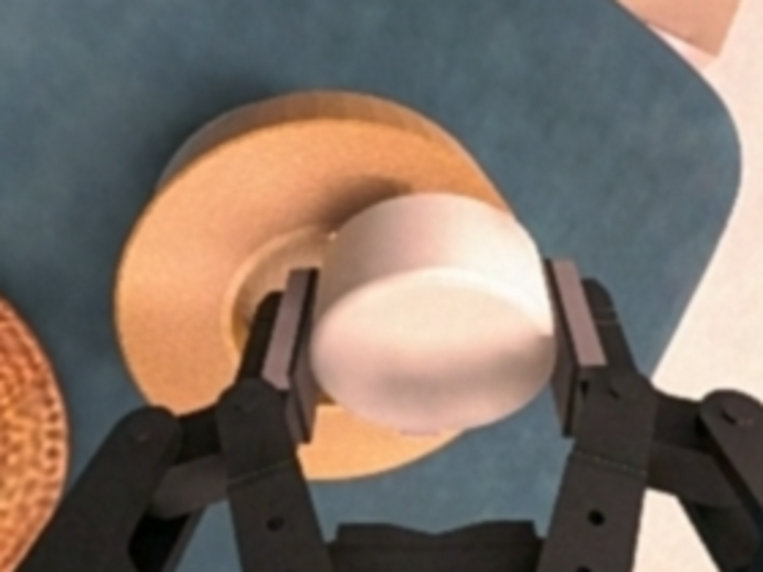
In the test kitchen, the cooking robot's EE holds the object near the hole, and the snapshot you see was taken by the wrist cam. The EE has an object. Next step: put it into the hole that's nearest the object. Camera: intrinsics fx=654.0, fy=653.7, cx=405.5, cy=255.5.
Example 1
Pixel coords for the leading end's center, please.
(430, 280)
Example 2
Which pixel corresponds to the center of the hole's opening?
(334, 324)
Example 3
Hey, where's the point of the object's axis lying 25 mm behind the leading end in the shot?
(432, 359)
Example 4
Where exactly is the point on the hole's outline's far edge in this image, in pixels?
(352, 402)
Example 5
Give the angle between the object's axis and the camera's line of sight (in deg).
44.0°
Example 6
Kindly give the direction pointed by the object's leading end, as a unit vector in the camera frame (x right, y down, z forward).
[0.01, -0.67, 0.75]
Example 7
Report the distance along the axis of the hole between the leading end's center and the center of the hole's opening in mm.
14.6 mm
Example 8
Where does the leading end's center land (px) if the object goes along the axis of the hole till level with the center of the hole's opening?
(420, 255)
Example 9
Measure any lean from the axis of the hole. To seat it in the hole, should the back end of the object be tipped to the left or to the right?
right
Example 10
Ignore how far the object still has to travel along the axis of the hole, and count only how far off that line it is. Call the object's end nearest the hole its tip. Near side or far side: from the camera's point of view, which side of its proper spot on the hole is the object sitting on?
Near side
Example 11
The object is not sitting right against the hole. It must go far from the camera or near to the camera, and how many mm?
Far from the camera, by 15.9 mm.
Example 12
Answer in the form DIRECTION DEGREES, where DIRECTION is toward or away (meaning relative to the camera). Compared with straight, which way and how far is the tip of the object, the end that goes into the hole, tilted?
toward 14.6
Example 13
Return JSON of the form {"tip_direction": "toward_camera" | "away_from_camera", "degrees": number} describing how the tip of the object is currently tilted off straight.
{"tip_direction": "toward_camera", "degrees": 14.6}
